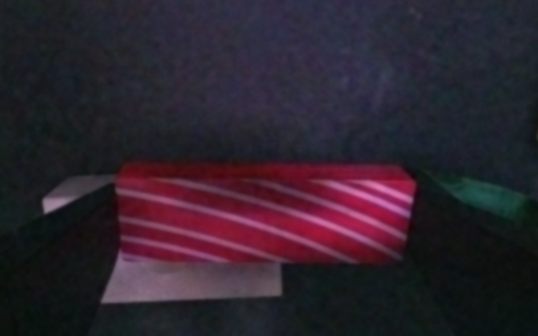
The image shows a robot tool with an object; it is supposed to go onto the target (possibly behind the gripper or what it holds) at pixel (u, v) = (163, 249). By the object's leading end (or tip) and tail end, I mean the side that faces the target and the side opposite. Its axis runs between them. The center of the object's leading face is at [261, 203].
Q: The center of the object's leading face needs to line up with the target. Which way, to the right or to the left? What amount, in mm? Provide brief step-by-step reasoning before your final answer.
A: Leading end at [261, 203], target at [163, 249]
Gap along the axis ≈ 4.2 mm
Pushed straight on, it lands at [260, 197]
Its miss has a component of 87.8 px to the right
Scale that way ≈ 3.35 px/mm
Offset = 87.8 / 3.35 = 26.2 mm
=> 26.2 mm left
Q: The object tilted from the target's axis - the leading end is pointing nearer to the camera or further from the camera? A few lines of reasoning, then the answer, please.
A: Leading end at [261, 203]
10 mm back along its center line: [264, 222]
If it were straight, that would be at [263, 218]
The difference has a component of 3.9 px further from the camera
At about 3.61 px/mm, that's 3.9 / 3.61 = 1.1 mm
Its tail end leans asin(1.1 / 10) = 6° that way, so its leading end points nearer to the camera
=> nearer
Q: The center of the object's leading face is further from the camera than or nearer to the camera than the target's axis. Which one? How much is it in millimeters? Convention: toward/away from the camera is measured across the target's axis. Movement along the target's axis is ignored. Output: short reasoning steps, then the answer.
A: Leading end at [261, 203], target at [163, 249]
Gap along the axis ≈ 4.2 mm
Pushed straight on, it lands at [260, 197]
Its miss has a component of 65.1 px nearer to the camera
Scale that way ≈ 3.09 px/mm
Offset = 65.1 / 3.09 = 21.1 mm
=> 21.1 mm nearer
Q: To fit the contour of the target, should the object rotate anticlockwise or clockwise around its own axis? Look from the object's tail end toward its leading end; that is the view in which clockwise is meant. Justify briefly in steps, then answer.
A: Across its leading end, its midline runs from [127, 201] to [394, 204]
Matched to the target, that would run from [128, 210] to [395, 194]
So it's rolled about 5° clockwise
=> anticlockwise
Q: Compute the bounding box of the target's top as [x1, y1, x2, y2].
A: [39, 185, 283, 307]
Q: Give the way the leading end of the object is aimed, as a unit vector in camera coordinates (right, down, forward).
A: [-0.01, -0.31, 0.95]
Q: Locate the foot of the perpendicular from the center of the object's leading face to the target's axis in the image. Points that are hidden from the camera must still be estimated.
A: [161, 256]
